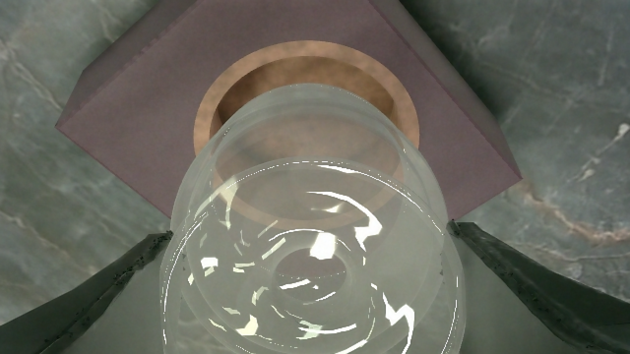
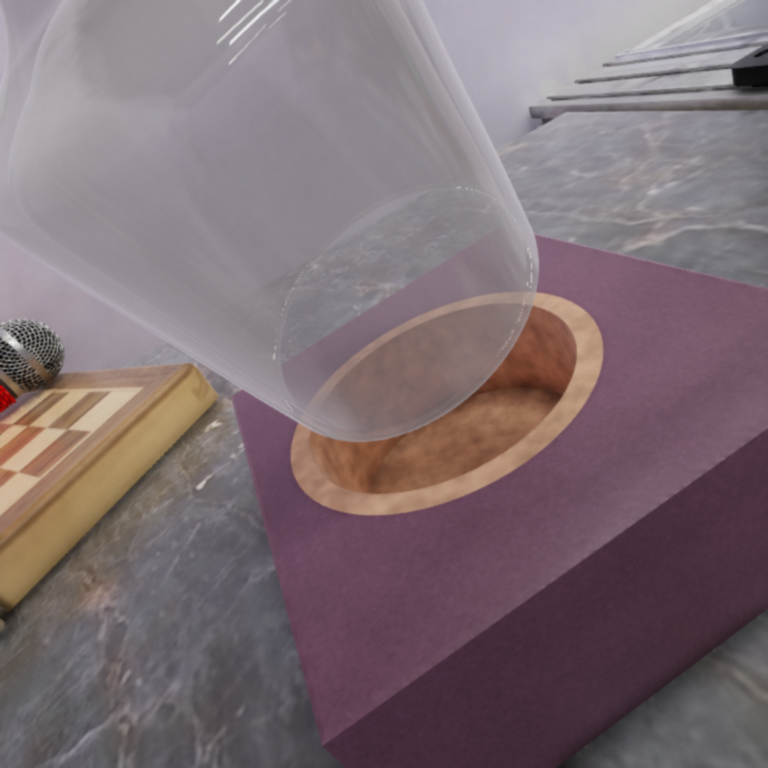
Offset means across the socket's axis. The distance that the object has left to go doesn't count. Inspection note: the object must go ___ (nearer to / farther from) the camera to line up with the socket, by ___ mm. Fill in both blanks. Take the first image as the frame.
Nearer to, 1 mm
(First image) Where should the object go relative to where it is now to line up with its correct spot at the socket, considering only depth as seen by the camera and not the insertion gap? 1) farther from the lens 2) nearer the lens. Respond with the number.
2
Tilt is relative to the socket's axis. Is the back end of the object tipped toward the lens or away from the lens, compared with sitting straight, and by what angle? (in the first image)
Toward the lens, 24.3°
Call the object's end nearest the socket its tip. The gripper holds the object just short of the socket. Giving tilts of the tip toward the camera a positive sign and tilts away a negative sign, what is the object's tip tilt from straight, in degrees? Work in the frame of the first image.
-24.3°
